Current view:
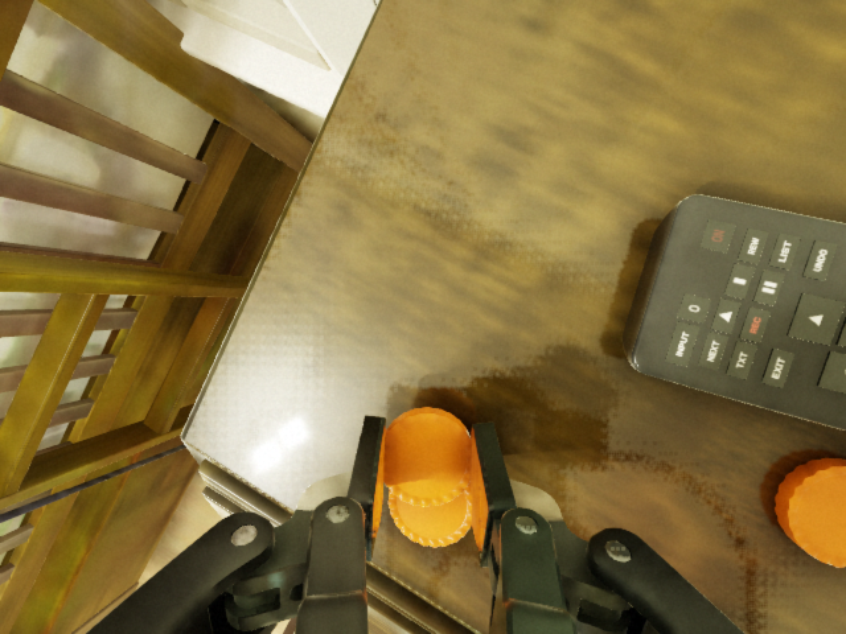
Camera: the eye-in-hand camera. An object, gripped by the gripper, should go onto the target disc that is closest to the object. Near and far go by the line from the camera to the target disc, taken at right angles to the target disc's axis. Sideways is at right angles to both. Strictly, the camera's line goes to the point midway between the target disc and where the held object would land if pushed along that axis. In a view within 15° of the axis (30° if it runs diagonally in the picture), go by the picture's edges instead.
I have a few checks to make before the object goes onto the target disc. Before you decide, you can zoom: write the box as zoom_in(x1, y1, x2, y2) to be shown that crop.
zoom_in(210, 250, 550, 590)
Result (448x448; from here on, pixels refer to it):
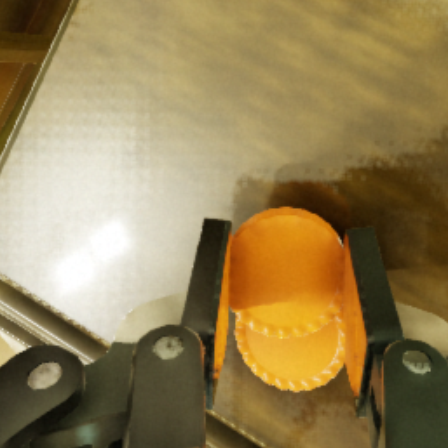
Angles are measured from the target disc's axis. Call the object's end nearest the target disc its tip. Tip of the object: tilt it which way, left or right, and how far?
11.1° to the right
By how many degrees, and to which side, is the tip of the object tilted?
11.1° to the left
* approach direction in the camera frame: [0.18, -0.05, 0.98]
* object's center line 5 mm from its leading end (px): (285, 274)
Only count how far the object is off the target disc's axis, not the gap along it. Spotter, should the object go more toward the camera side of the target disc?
No
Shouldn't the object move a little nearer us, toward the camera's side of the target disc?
No
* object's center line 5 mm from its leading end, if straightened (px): (282, 273)
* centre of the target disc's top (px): (290, 335)
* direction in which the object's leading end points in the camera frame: [0.00, -0.09, 1.00]
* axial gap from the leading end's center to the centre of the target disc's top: 6.3 mm
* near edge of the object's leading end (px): (307, 210)
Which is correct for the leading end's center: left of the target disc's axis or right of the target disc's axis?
left
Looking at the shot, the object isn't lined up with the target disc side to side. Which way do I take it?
Right
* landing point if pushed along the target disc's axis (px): (289, 257)
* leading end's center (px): (285, 266)
